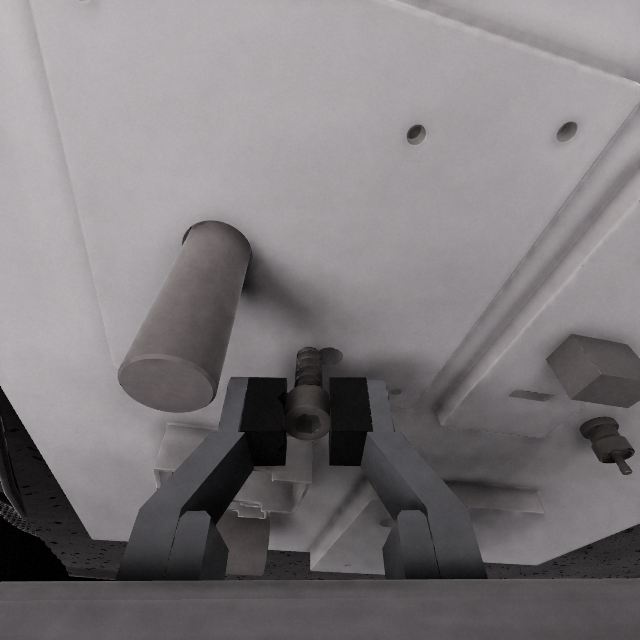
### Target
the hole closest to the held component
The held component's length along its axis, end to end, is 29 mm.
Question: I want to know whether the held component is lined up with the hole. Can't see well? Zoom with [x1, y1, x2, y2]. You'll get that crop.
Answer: [230, 310, 360, 440]
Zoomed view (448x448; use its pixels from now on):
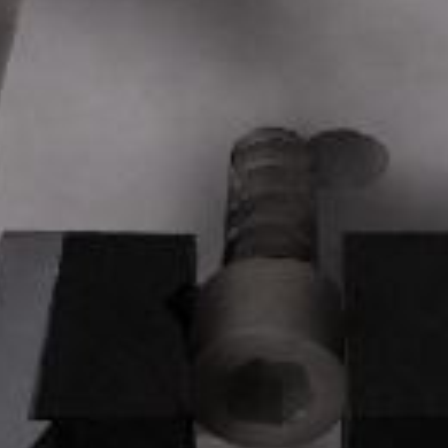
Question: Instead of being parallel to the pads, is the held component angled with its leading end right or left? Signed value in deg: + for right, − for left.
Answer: 0
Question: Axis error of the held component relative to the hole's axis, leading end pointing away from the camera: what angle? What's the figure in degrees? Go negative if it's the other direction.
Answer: 12
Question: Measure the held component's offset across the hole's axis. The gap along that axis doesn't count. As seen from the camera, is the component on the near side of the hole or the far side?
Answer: near
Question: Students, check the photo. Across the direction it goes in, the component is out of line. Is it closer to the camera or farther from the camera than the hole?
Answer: Closer
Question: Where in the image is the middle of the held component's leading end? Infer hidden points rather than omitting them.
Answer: (273, 159)
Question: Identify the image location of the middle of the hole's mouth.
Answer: (342, 162)
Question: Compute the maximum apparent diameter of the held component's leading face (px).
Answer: 87
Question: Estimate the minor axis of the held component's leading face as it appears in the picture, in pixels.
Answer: 69
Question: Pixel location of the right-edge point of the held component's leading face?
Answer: (317, 159)
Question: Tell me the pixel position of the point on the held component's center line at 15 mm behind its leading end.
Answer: (270, 269)
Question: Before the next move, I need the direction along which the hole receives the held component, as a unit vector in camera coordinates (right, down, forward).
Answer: [-0.01, -0.68, 0.73]
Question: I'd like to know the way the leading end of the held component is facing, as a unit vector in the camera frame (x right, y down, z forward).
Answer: [-0.01, -0.52, 0.86]
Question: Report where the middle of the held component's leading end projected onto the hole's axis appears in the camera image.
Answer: (342, 175)
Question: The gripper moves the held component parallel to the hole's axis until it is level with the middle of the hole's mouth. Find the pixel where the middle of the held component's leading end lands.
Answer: (273, 147)
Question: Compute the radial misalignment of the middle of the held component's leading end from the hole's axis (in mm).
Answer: 6.9
